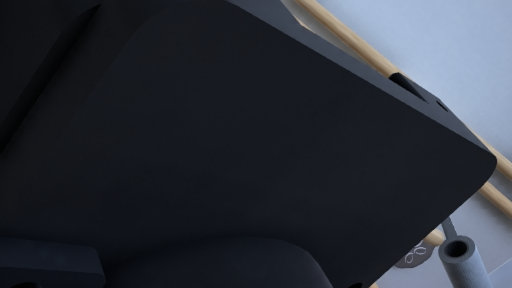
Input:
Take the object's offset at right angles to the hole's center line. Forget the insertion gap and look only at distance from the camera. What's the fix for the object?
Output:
Move it toward the camera.
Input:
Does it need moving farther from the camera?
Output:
No.
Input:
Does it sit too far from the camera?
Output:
Yes.
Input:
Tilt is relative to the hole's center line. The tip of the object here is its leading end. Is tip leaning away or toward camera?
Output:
away
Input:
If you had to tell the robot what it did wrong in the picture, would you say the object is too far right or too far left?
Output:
I'd say it's too far left.
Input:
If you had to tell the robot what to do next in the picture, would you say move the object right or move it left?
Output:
I'd say move it right.
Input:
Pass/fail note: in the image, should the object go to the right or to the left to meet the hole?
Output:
To the right
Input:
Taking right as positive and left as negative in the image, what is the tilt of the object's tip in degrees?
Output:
22°
